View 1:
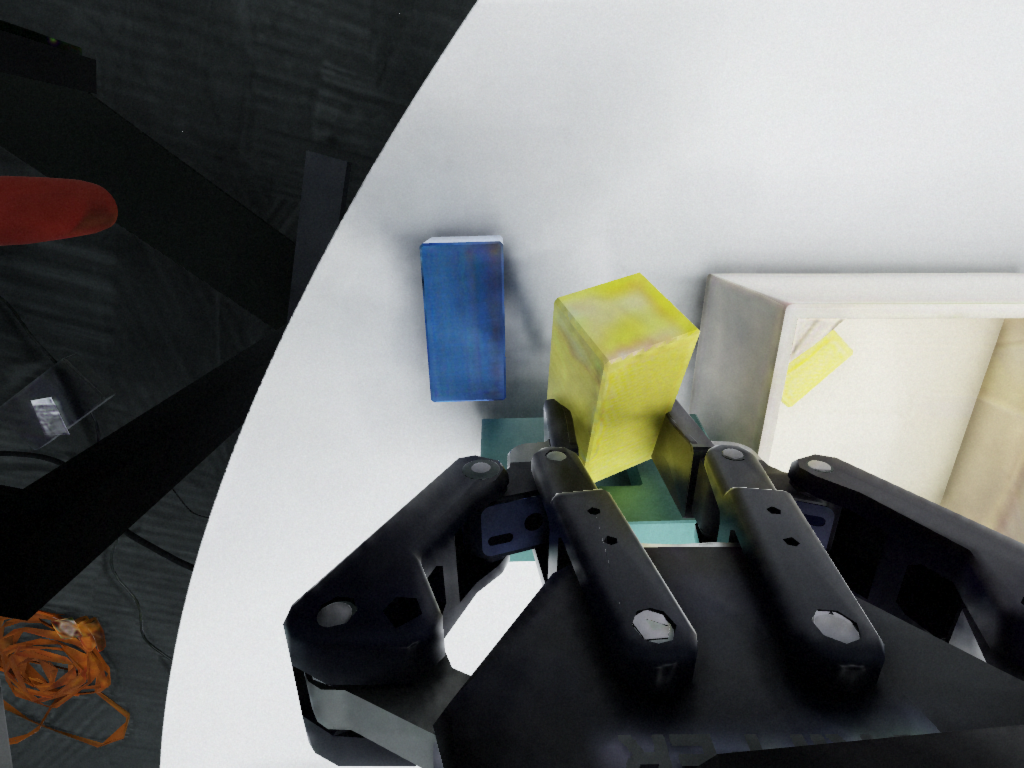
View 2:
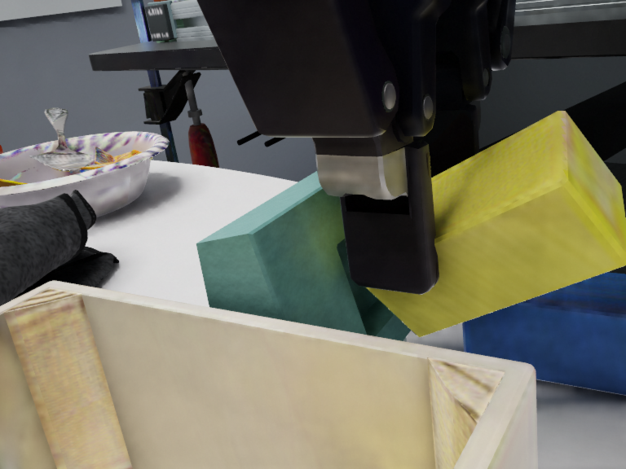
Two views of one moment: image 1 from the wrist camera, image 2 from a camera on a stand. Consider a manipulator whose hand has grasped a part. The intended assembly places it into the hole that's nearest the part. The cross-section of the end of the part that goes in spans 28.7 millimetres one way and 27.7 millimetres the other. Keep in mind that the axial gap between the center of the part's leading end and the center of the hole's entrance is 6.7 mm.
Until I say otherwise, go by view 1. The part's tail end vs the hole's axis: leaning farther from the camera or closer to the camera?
Closer

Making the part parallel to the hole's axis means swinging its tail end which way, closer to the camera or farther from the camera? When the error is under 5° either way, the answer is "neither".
Farther

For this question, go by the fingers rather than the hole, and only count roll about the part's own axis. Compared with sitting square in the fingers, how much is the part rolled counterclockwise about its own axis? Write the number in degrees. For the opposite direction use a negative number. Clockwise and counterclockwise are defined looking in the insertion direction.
24

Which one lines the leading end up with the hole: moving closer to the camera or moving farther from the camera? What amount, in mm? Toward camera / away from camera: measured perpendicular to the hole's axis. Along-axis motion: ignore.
0.5 mm closer

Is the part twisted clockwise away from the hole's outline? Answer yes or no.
No

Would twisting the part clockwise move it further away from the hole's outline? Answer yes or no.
No
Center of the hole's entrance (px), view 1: (590, 456)
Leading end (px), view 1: (597, 442)
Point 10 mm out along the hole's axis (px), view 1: (593, 435)
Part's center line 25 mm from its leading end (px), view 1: (607, 396)
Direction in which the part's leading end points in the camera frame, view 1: [0.01, 0.66, 0.75]
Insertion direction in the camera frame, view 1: [0.01, 0.83, 0.56]
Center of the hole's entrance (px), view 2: (376, 271)
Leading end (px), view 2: (394, 272)
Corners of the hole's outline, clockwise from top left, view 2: (335, 245), (382, 207), (411, 294), (369, 343)
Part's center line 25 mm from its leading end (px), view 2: (469, 238)
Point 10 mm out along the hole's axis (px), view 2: (407, 268)
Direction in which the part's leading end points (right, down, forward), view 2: [-0.70, 0.38, 0.61]
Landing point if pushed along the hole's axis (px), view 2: (373, 274)
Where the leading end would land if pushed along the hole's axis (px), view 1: (596, 456)

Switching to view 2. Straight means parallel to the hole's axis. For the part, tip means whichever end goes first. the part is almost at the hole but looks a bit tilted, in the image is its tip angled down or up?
its tip is angled down.

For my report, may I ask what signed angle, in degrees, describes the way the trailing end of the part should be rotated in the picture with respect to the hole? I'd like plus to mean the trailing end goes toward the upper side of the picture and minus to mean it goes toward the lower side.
-14°
